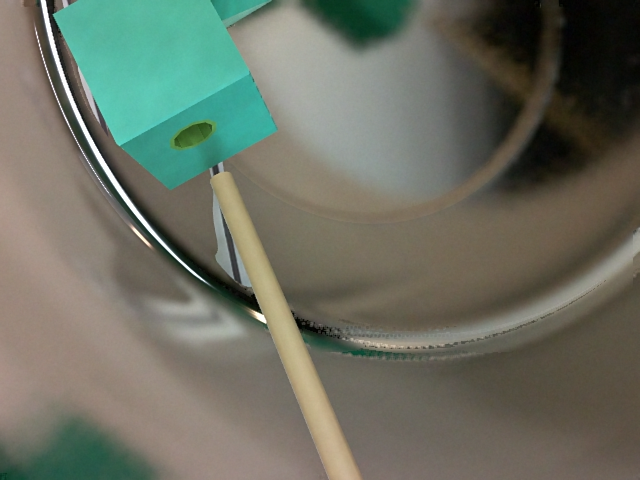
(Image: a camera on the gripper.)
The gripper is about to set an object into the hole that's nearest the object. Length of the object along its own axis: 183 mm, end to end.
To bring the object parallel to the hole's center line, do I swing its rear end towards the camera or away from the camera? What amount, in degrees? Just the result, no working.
6 deg away

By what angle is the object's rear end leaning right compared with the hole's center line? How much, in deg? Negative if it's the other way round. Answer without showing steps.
-5

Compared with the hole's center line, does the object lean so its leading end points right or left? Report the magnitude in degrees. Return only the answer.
5 deg right

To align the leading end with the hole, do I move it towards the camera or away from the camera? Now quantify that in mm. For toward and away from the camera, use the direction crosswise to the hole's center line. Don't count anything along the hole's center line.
2.8 mm away

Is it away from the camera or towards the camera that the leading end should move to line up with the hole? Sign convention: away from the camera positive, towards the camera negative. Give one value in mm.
+2.8
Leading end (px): (220, 178)
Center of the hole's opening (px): (193, 135)
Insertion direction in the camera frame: [-0.47, -0.85, 0.24]
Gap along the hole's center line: 11.7 mm
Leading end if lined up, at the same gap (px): (219, 184)
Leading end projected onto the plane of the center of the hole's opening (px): (194, 127)
